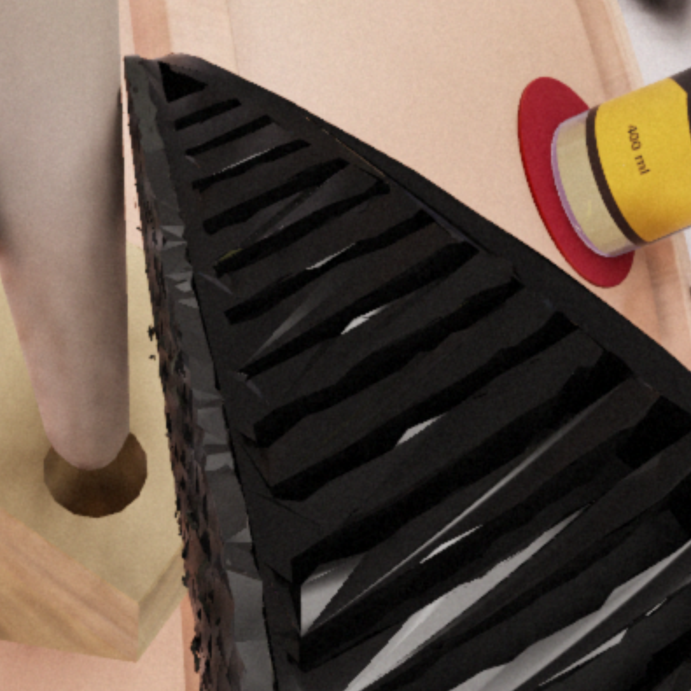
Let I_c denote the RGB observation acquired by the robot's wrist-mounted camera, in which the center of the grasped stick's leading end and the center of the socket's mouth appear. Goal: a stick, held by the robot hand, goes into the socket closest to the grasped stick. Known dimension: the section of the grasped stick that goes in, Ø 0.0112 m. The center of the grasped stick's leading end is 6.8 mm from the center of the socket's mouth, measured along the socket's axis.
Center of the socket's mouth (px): [95, 468]
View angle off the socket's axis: 20°
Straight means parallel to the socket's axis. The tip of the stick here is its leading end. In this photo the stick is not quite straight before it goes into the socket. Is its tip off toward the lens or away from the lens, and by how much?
Toward the lens, 8°
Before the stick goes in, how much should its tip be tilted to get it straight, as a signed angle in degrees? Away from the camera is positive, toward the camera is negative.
+8°
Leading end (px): [90, 444]
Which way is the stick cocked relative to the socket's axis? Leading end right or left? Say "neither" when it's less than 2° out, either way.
neither
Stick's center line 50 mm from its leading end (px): [33, 67]
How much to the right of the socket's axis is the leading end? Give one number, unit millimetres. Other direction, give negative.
-0.2
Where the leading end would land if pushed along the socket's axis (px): [93, 466]
